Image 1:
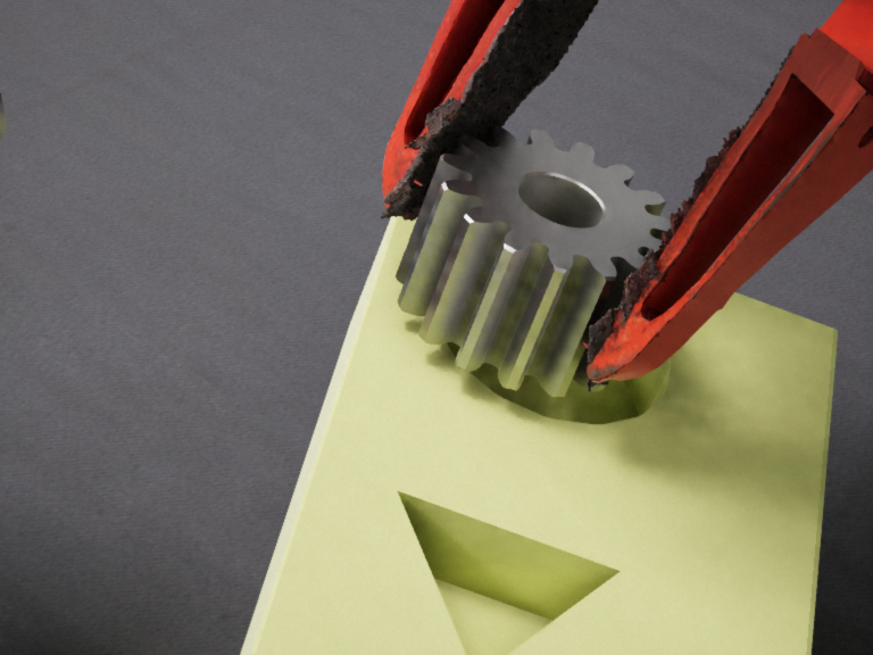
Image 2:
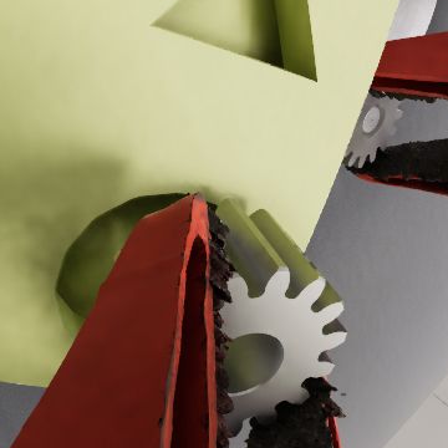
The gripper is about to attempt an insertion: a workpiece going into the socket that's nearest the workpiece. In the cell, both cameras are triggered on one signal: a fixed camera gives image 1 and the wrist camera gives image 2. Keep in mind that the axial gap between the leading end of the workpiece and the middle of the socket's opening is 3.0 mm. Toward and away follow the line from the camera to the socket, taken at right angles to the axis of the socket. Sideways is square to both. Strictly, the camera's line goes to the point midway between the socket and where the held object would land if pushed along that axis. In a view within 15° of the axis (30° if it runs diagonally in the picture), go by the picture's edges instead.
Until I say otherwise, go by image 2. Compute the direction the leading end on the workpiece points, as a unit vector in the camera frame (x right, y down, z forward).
[-0.25, -0.40, 0.88]
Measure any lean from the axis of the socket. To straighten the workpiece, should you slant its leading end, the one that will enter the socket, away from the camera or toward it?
away
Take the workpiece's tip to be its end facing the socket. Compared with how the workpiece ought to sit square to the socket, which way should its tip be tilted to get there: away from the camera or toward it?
Away from the camera
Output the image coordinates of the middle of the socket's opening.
[157, 287]
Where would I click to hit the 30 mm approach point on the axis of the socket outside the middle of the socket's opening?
[203, 375]
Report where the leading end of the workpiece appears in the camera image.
[200, 285]
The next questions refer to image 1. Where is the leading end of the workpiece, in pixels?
[512, 317]
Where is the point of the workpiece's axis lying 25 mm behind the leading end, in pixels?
[561, 200]
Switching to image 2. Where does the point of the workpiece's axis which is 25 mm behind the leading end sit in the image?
[243, 365]
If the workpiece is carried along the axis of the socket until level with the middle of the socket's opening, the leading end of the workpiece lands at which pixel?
[196, 278]
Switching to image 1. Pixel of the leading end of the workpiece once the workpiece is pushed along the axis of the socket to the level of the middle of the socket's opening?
[506, 330]
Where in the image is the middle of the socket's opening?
[553, 334]
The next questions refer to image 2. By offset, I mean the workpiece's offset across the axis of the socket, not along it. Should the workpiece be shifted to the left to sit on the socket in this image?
Yes
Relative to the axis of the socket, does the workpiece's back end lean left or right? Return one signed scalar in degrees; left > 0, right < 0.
3.2
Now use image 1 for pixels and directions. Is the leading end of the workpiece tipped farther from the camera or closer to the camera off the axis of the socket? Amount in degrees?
Closer, 4.9 degrees
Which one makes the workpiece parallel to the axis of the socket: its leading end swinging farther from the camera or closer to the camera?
Farther
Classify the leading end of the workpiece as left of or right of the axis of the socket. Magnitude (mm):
Left, 7.6 mm
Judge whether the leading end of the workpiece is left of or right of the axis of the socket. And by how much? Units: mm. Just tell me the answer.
Left, 7.6 mm
